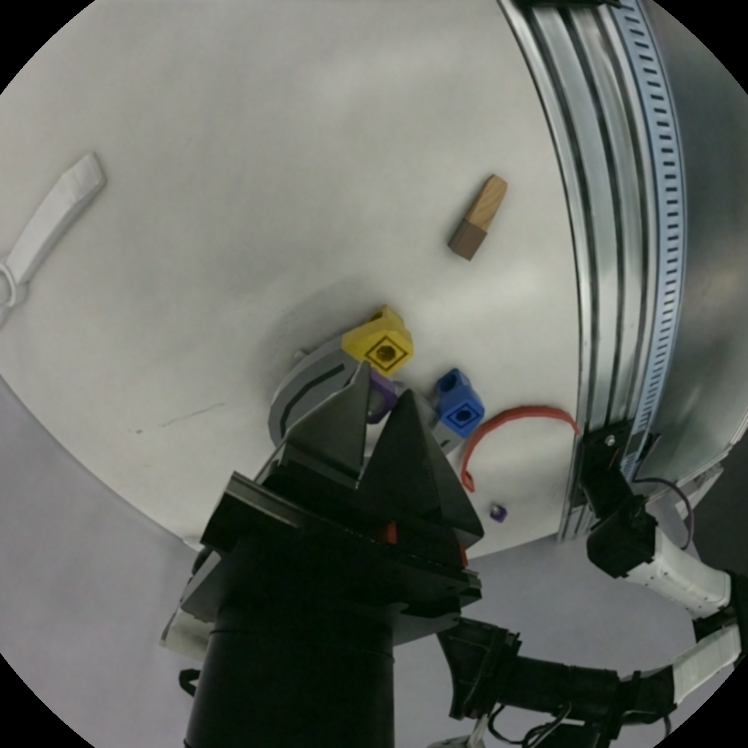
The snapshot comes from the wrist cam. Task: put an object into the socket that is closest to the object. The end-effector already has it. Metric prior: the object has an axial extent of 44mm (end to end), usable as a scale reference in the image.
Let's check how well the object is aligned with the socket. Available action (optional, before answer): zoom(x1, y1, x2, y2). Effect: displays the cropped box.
zoom(300, 320, 420, 440)
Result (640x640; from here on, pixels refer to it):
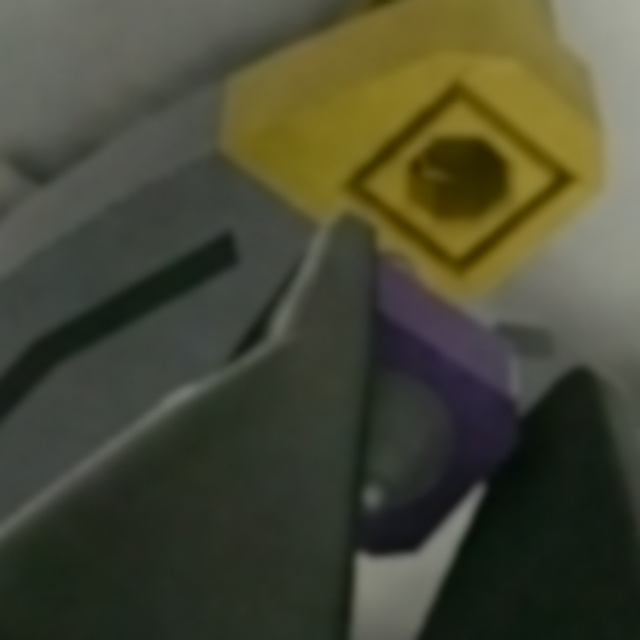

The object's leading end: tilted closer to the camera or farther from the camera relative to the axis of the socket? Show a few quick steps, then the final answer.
If it were straight, the object would be seen about 37° from end-on
It's seen about 26° from end-on
Its rear end leans 37 - 26 = 11° closer to the camera, so its leading end points farther from the camera
Final answer: Farther

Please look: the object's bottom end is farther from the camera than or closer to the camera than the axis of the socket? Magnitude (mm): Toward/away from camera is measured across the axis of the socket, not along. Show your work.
Leading end at (385, 268), socket at (458, 182)
Gap along the axis ≈ 21.2 mm
Pushed straight in, it lands at (382, 156)
Its miss has a component of 30.6 px closer to the camera
Scale that way ≈ 7.22 px/mm
Offset = 30.6 / 7.22 = 4.2 mm
Final answer: 4.2 mm closer

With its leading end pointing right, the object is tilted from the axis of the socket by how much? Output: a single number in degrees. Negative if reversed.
2
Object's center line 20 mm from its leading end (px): (378, 361)
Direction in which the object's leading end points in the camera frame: [0.03, -0.44, 0.90]
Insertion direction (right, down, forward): [-0.02, -0.62, 0.79]
